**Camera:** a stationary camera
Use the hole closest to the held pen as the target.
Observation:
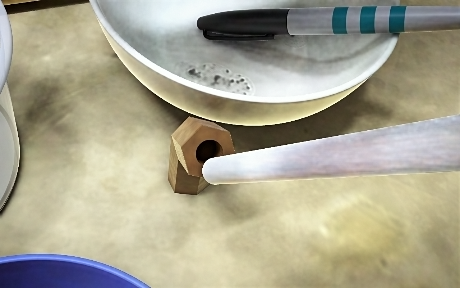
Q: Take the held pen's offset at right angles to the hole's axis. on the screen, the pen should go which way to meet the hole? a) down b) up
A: b

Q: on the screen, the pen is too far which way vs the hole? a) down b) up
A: a

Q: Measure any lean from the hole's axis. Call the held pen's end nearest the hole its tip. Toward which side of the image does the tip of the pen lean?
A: Left

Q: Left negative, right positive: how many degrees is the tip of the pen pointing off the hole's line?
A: -13.2°

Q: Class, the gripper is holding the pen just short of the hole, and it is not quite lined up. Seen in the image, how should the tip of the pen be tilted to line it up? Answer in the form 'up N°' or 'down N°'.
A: up 14.4°

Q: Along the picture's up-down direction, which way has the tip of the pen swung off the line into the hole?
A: Downward
